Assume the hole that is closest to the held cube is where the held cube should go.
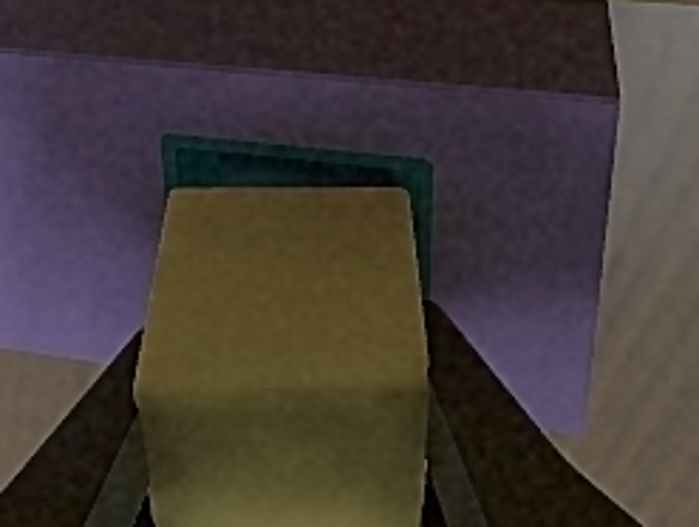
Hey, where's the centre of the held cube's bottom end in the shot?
(291, 271)
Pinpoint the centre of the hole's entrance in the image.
(296, 259)
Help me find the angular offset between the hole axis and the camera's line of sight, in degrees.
41
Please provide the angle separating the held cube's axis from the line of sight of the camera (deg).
46
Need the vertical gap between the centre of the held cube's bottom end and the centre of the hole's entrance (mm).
4.8
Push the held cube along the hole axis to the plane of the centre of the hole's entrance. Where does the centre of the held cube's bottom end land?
(300, 244)
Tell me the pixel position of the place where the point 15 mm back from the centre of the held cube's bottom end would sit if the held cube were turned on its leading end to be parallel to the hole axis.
(257, 370)
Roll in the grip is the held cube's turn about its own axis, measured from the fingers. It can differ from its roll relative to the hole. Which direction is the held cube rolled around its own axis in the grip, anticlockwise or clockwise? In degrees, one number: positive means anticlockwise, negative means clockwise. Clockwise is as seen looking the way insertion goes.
0
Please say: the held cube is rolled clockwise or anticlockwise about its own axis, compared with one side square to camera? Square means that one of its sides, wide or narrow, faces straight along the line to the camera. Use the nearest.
anticlockwise
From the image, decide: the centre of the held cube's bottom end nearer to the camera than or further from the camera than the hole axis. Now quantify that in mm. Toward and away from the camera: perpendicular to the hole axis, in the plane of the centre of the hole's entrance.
2.3 mm nearer
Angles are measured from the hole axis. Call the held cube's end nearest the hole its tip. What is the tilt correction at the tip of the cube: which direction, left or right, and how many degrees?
Right, 13°
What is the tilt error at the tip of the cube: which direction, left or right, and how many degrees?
Left, 13°
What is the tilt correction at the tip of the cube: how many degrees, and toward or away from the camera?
3° away from the camera
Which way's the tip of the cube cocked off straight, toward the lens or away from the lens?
Toward
